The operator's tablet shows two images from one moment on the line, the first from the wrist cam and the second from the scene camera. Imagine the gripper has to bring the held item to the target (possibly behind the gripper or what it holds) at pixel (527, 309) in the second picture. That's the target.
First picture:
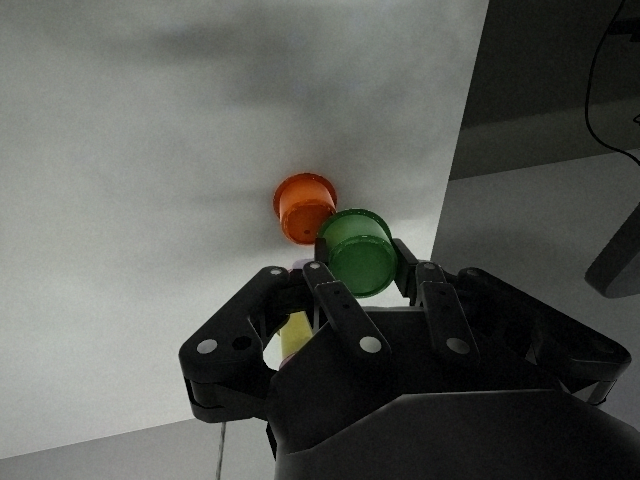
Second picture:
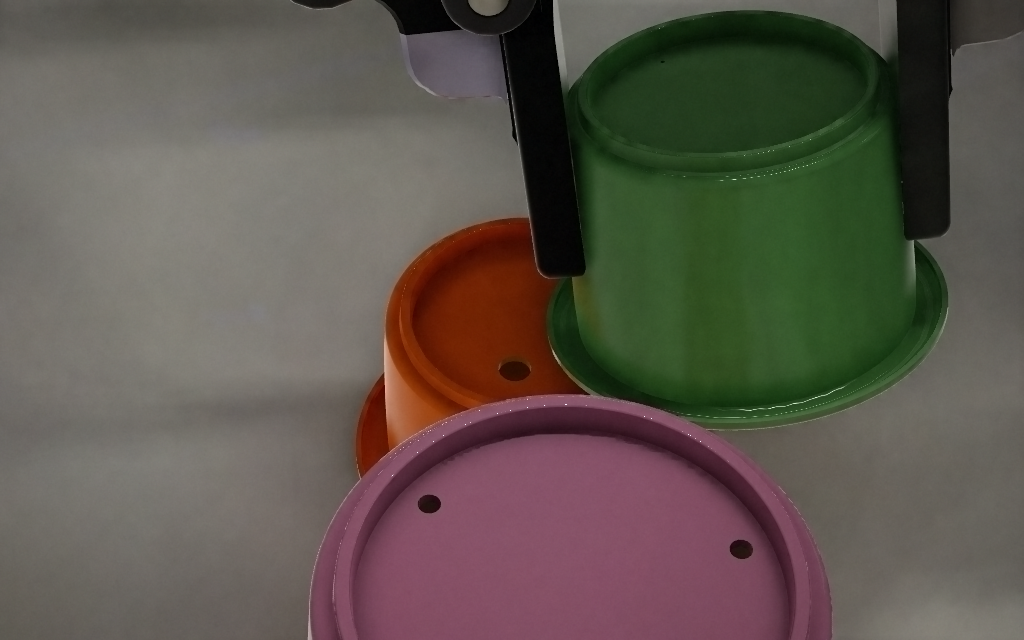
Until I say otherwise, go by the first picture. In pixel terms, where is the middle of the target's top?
(310, 225)

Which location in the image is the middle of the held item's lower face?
(353, 244)

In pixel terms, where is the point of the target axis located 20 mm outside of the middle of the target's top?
(314, 243)

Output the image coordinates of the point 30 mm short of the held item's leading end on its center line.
(360, 264)

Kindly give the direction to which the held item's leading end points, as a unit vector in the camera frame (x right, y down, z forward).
[-0.03, -0.39, 0.92]

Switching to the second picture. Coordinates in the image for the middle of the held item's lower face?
(746, 315)

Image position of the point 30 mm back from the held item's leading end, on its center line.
(730, 126)

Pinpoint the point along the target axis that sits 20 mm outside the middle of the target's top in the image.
(530, 215)

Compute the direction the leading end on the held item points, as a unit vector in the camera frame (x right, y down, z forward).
[0.12, 0.82, 0.55]

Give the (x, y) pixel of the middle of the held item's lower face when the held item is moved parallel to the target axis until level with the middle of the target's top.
(738, 367)

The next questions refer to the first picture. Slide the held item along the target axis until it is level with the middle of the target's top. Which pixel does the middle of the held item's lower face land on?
(349, 235)

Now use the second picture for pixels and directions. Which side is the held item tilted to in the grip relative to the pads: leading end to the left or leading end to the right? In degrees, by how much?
0°

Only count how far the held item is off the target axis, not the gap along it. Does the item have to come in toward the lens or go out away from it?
out

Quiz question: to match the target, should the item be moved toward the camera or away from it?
Away from it

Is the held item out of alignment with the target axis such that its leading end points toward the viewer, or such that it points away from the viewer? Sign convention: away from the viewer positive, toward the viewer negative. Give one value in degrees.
-15

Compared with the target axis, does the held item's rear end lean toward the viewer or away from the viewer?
away

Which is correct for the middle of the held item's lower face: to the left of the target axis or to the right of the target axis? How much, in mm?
right, 30.7 mm

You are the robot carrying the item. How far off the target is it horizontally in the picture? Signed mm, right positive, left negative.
+30.7 mm
